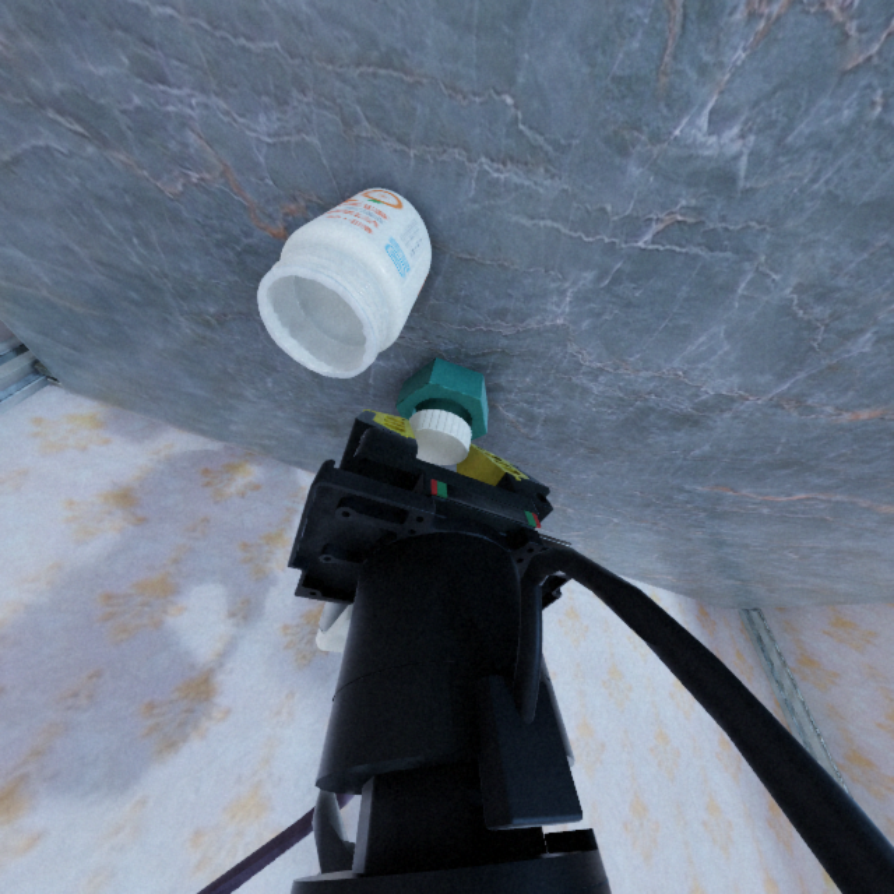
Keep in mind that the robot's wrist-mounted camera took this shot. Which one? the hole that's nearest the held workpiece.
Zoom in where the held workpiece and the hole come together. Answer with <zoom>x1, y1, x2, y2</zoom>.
<zoom>380, 340, 520, 480</zoom>
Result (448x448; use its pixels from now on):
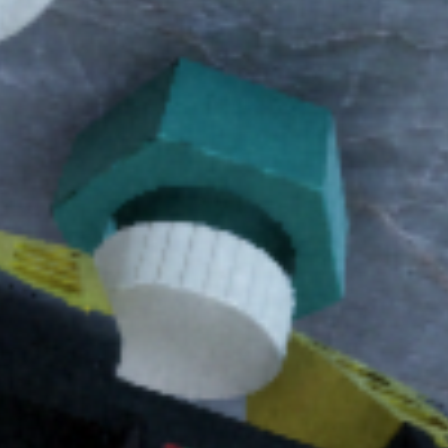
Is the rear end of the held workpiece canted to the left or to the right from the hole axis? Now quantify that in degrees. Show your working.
Leading end at (192, 288)
10 mm back along its center line: (182, 328)
If it were straight, that would be at (184, 326)
The difference has a component of 1.5 px to the left
At about 5.07 px/mm, that's 1.5 / 5.07 = 0.3 mm
Its rear end leans asin(0.3 / 10) = 2° that way, so its leading end points to the right
Final answer: left, 2°
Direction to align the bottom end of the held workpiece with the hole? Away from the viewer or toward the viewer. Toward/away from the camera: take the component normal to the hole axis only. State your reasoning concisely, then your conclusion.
Leading end at (192, 288), hole at (199, 257)
Gap along the axis ≈ 15.1 mm
Pushed straight in, it lands at (203, 236)
Its miss has a component of 21.6 px toward the viewer
Scale that way ≈ 3.12 px/mm
Offset = 21.6 / 3.12 = 6.9 mm
Final answer: away
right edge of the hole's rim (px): (293, 276)
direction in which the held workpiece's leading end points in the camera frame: [0.18, -0.83, 0.53]
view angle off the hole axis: 48°
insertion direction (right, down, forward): [0.14, -0.79, 0.60]
